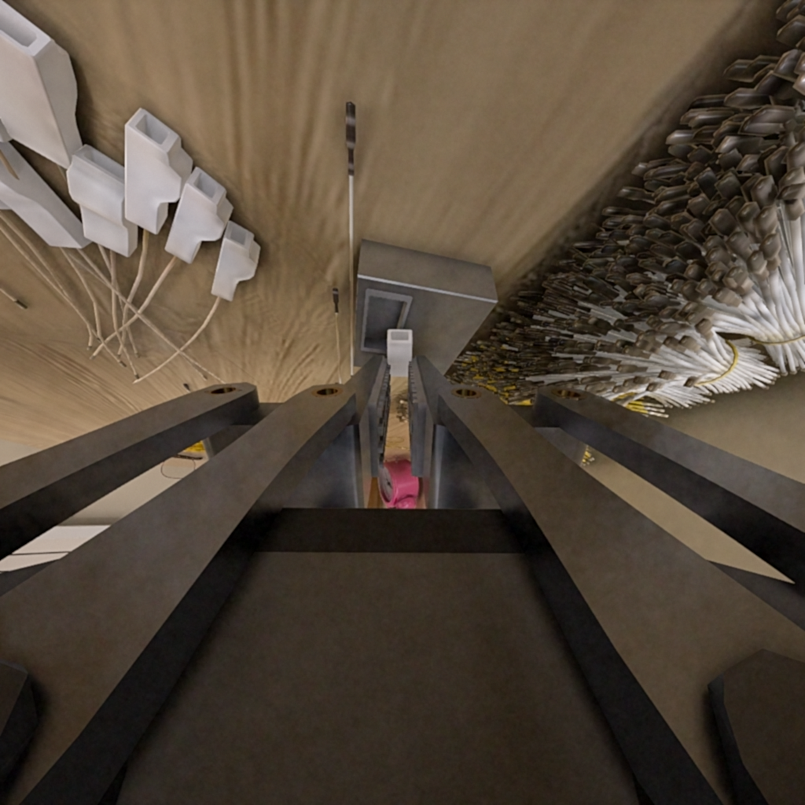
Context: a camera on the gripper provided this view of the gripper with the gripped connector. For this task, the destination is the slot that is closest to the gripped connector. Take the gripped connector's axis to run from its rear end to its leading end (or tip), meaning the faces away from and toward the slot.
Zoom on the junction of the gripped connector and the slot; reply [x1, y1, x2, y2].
[330, 260, 460, 390]
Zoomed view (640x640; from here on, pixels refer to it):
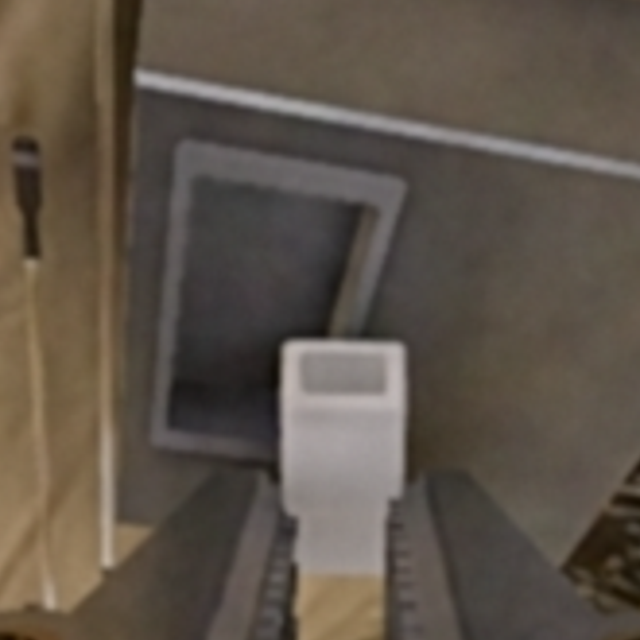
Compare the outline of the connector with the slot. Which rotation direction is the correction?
Clockwise
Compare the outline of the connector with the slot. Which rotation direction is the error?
Counterclockwise
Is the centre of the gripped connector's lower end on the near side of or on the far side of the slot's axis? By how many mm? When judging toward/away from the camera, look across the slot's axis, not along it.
far side, 10.0 mm
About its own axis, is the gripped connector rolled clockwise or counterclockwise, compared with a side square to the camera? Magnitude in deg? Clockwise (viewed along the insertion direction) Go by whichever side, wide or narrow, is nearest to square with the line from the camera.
0°
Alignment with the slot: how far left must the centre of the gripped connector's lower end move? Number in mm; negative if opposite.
+7.6
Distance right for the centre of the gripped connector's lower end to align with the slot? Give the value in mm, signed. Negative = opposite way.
-7.6
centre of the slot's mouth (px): (259, 332)
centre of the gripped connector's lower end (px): (343, 439)
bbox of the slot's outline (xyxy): [164, 172, 382, 449]
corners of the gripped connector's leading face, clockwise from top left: (284, 338), (404, 340), (390, 520), (294, 518)
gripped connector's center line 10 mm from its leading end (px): (342, 532)
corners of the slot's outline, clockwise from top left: (191, 172), (382, 206), (310, 449), (164, 430)
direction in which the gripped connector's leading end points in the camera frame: [0.01, -0.91, 0.41]
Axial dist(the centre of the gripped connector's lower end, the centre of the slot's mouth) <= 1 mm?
no
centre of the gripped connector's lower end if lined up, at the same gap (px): (258, 364)
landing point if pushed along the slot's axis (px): (343, 409)
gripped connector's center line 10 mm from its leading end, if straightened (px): (342, 532)
